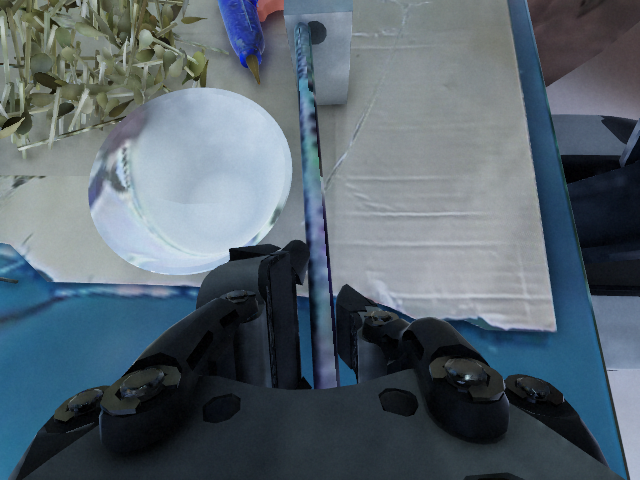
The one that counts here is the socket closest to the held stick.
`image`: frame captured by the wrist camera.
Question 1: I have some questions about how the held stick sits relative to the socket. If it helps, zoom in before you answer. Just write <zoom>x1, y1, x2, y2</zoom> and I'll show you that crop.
<zoom>230, 0, 330, 100</zoom>
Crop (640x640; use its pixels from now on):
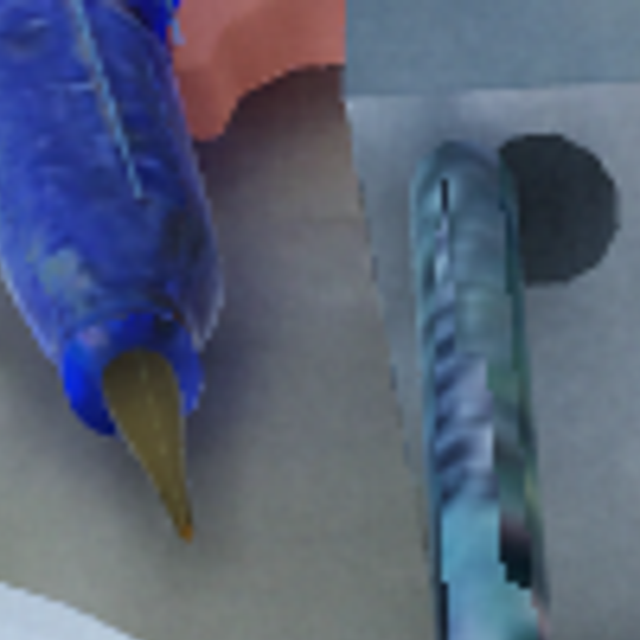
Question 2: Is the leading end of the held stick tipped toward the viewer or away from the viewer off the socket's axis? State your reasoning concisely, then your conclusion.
If it were straight, the held stick would be seen about 38° from end-on
It's seen about 36° from end-on
Its tail end leans 38 - 36 = 2° toward the viewer, so its leading end points away from the viewer
So: Away
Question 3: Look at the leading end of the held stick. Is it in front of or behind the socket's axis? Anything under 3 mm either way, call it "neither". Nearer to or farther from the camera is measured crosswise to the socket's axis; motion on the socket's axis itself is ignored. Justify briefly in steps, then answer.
Leading end at (463, 196), socket at (541, 212)
Gap along the axis ≈ 0.7 mm
Pushed straight in, it lands at (463, 190)
Its miss has a component of 19.3 px toward the viewer
Scale that way ≈ 10.28 px/mm
Offset = 19.3 / 10.28 = 1.9 mm
So: neither
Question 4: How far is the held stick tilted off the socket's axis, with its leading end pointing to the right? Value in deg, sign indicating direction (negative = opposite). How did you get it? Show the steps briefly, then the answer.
Leading end at (463, 196)
50 mm back along its center line: (492, 616)
If it were straight, that would be at (456, 636)
The difference has a component of 36.1 px to the right
At about 11.35 px/mm, that's 36.1 / 11.35 = 3.2 mm
Its tail end leans asin(3.2 / 50) = 4° that way, so its leading end points to the left
So: -4
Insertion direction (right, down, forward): [0.00, -0.97, 0.24]
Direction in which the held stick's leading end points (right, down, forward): [-0.07, -0.96, 0.28]
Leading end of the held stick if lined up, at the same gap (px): (541, 218)
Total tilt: 4°
